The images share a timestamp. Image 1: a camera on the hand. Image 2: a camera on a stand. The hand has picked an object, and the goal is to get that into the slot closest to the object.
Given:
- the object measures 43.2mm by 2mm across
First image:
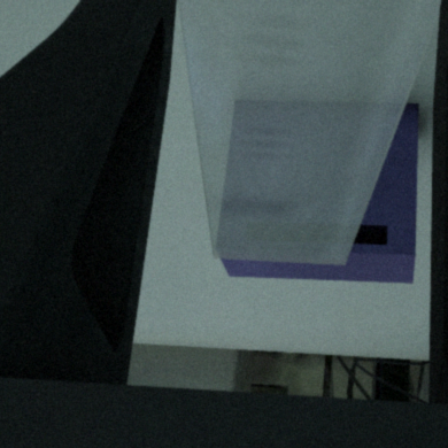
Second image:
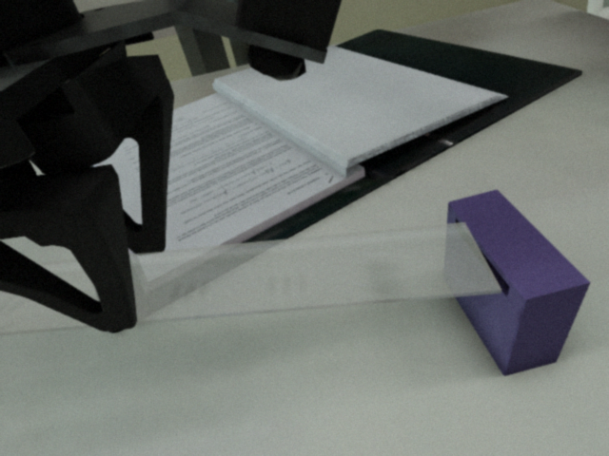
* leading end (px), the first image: x=279, y=258
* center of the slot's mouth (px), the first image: x=316, y=232
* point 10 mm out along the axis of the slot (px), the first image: x=313, y=220
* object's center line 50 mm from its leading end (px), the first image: x=286, y=203
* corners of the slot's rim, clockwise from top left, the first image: x=247, y=221, x=387, y=225, x=386, y=244, x=245, y=240
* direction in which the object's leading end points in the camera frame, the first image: [-0.10, 0.33, 0.94]
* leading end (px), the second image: x=481, y=254
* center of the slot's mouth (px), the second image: x=479, y=254
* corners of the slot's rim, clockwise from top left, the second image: x=455, y=218, x=509, y=287, x=507, y=297, x=455, y=228
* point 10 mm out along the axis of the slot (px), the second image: x=458, y=259
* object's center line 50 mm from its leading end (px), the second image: x=364, y=264
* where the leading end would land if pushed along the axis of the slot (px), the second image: x=494, y=250
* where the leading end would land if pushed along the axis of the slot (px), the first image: x=282, y=265
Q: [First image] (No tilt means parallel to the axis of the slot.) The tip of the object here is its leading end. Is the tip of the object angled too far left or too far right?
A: Too far left
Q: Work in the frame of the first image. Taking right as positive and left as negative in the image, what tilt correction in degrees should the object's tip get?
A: 8°
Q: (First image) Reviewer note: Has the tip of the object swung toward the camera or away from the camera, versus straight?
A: The tip has swung 7° away from the camera.
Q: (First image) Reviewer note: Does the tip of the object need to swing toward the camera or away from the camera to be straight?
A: The tip needs to swing 7° toward the camera.
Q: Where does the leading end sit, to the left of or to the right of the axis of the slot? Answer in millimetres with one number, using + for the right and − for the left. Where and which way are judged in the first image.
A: -13.9
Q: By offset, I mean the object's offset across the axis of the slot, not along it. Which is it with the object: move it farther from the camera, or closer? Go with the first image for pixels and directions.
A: Move it farther from the camera, 8.7 mm.
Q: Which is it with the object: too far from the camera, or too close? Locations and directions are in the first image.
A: Too close to the camera, 8.7 mm.
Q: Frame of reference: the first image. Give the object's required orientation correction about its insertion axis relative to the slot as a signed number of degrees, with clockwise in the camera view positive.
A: 2°
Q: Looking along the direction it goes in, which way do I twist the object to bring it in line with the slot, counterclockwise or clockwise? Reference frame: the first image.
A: Twist it 2° clockwise.
